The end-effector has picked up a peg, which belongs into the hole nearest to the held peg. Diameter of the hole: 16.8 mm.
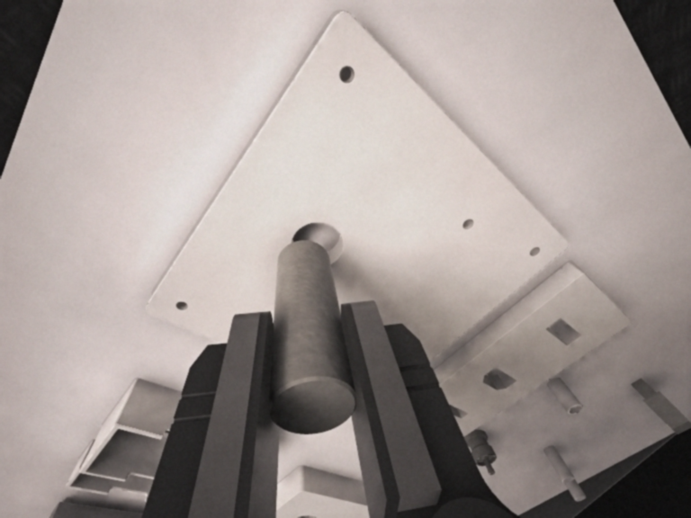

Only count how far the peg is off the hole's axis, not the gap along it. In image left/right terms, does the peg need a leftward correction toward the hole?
No

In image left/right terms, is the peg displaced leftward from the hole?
Yes

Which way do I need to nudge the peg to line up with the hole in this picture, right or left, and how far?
Right, 4.6 mm
